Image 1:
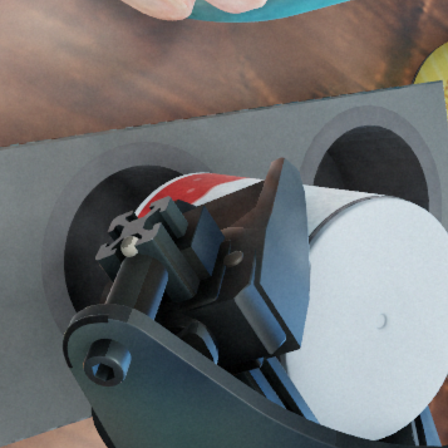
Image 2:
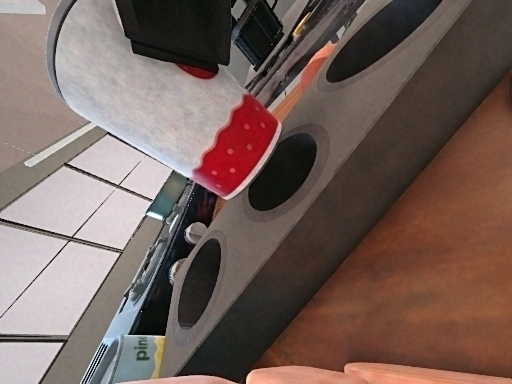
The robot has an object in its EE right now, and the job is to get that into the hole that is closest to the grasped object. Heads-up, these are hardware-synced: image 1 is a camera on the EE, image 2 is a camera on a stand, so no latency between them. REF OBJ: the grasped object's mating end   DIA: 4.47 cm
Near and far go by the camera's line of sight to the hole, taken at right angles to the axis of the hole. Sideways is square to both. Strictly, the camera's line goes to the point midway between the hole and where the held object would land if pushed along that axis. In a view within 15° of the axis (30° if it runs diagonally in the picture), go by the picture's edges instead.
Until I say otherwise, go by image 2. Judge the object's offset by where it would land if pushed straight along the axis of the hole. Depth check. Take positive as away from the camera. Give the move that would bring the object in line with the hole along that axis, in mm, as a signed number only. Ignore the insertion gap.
-1.6
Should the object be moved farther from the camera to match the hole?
No
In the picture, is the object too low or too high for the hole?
It's too low in the picture.
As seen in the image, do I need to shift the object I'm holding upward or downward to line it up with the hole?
upward
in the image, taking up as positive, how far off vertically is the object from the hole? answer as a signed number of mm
-4.2 mm
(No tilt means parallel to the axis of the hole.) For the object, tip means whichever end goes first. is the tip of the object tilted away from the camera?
no
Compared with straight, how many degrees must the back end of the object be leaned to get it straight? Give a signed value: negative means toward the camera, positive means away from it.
-6°
